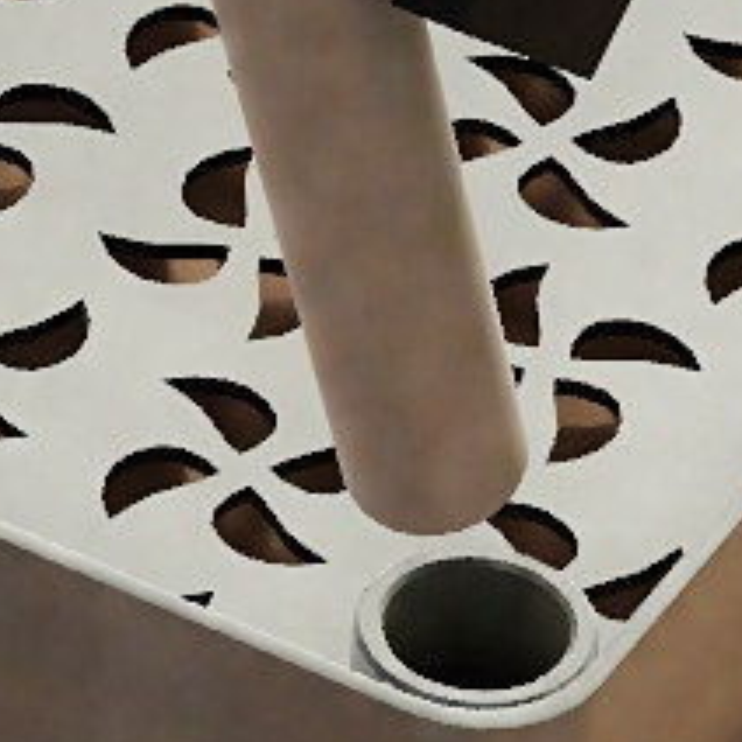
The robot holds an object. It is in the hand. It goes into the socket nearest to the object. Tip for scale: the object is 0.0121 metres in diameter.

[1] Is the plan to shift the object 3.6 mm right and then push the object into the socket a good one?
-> No. Swing the object's back end 10 deg right and 18 deg away from the camera, pivoting on its lower end. Then make that move, and push it straight in.

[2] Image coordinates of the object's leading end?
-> (436, 457)

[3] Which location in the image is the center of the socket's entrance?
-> (476, 624)

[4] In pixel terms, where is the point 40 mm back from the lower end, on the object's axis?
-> (345, 112)

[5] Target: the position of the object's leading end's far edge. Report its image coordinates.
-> (437, 377)

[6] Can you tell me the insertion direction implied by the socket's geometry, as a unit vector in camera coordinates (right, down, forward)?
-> [-0.04, 0.75, 0.66]

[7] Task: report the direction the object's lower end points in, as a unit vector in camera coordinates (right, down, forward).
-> [0.17, 0.51, 0.84]

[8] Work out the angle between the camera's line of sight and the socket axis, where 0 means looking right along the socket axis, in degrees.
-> 49 deg

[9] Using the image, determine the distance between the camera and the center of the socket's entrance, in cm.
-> 63.3 cm

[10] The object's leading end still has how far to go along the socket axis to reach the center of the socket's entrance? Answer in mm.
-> 13.6 mm

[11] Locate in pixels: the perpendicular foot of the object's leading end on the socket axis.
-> (491, 465)

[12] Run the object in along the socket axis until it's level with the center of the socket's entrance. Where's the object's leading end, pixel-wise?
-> (422, 616)
